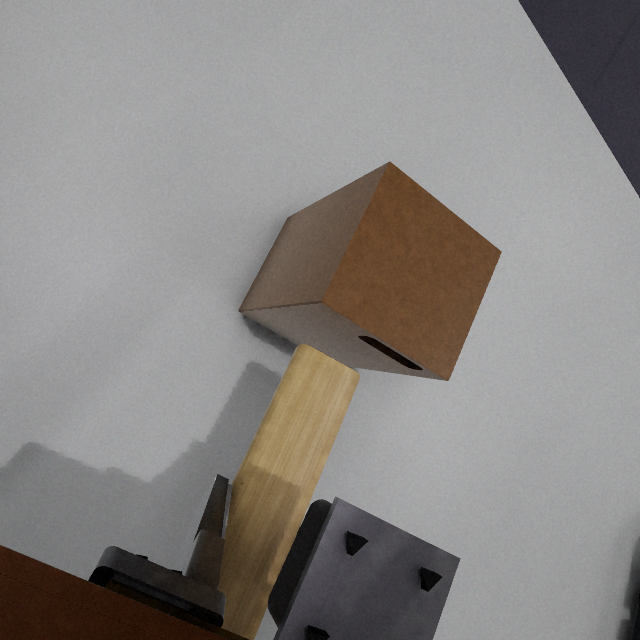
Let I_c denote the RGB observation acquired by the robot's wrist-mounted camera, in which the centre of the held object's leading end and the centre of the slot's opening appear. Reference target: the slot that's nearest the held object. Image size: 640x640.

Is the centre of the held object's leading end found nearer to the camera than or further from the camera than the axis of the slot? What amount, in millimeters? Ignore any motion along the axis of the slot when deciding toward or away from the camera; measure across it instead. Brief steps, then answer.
Leading end at (329, 359), slot at (390, 353)
Gap along the axis ≈ 13.4 mm
Pushed straight in, it lands at (343, 330)
Its miss has a component of 0.9 px nearer to the camera
Scale that way ≈ 0.54 px/mm
Offset = 0.9 / 0.54 = 1.7 mm
Answer: 1.7 mm nearer
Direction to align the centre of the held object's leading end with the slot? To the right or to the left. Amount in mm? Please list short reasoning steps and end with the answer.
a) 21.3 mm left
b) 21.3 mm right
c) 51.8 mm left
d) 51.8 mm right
Leading end at (329, 359), slot at (390, 353)
Gap along the axis ≈ 13.4 mm
Pushed straight in, it lands at (343, 330)
Its miss has a component of 52.3 px to the left
Scale that way ≈ 2.46 px/mm
Offset = 52.3 / 2.46 = 21.3 mm
Answer: b
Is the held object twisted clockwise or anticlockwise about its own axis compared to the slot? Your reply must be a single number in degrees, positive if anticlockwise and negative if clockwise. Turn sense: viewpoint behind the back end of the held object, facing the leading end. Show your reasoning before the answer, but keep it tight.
Across its leading end, its midline runs from (299, 343) to (358, 375)
Matched to the slot, that would run from (302, 342) to (355, 376)
So it's rolled about 11° anticlockwise
Answer: 11
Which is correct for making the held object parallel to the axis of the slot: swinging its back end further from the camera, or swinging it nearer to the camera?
Further
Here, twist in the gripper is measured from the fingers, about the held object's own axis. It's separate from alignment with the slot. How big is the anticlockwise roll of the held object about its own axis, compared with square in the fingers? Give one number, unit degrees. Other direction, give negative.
0
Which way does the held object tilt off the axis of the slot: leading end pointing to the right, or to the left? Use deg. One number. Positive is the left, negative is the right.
2
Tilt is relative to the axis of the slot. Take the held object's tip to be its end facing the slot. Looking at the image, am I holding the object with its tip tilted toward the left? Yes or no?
Yes
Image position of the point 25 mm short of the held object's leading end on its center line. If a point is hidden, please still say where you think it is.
(304, 416)
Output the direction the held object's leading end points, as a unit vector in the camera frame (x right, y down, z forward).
[0.39, -0.84, 0.39]
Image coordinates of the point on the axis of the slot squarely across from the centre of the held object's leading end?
(377, 382)
